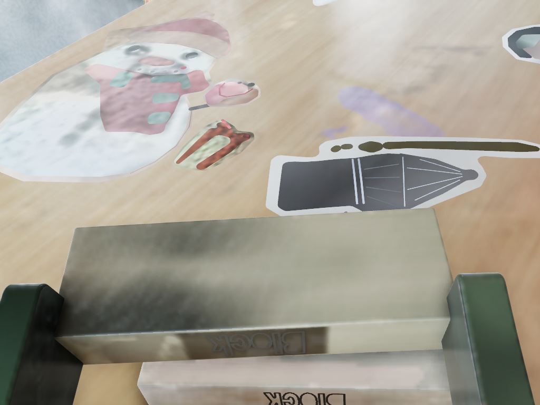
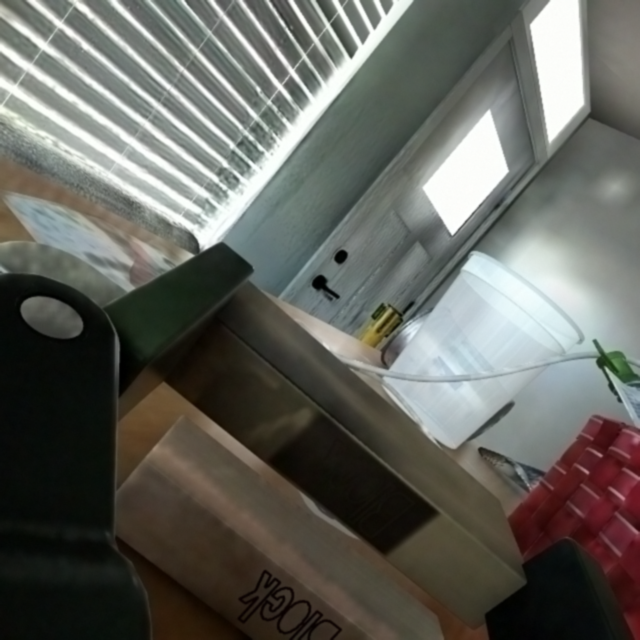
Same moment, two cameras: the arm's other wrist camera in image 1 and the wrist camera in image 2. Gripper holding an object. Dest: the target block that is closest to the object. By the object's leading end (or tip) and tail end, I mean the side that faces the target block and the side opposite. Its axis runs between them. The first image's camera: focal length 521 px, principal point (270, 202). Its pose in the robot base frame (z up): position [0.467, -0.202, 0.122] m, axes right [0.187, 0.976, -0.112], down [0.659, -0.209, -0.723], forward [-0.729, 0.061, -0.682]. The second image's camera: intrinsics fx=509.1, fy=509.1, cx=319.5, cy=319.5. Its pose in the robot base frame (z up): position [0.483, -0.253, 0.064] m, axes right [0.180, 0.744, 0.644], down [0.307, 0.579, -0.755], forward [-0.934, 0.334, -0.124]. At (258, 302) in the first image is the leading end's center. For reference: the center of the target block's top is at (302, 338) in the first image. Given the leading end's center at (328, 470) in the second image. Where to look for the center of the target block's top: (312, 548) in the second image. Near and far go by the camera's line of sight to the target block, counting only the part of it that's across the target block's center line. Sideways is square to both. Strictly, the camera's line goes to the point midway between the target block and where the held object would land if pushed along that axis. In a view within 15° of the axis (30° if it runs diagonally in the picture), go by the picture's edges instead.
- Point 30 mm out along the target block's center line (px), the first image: (291, 254)
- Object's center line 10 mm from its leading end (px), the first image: (253, 280)
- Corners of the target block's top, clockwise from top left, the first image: (159, 295), (460, 293), (483, 392), (134, 386)
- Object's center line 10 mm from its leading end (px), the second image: (364, 438)
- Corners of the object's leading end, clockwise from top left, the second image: (198, 324), (451, 537), (473, 633), (152, 374)
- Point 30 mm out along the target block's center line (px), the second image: (411, 440)
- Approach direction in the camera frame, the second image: [-0.64, 0.76, 0.12]
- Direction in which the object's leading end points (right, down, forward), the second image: [-0.67, 0.69, 0.28]
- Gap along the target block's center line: 15.1 mm
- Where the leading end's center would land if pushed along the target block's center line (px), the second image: (279, 524)
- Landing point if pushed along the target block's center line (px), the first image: (266, 340)
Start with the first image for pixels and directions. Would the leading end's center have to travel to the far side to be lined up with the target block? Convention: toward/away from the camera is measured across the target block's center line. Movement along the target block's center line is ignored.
No
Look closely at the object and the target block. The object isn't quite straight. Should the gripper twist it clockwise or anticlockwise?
clockwise
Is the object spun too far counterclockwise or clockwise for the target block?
Counterclockwise
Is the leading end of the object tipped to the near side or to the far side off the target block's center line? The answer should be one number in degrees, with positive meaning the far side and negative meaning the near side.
10
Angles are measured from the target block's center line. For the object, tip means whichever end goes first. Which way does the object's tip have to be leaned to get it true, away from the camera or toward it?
Toward
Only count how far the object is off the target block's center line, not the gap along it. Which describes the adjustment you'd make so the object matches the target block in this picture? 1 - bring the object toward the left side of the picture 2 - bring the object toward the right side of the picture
2
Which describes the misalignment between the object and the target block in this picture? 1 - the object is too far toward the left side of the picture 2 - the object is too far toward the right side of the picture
1
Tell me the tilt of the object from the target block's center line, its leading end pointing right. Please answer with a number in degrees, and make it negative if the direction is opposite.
-1
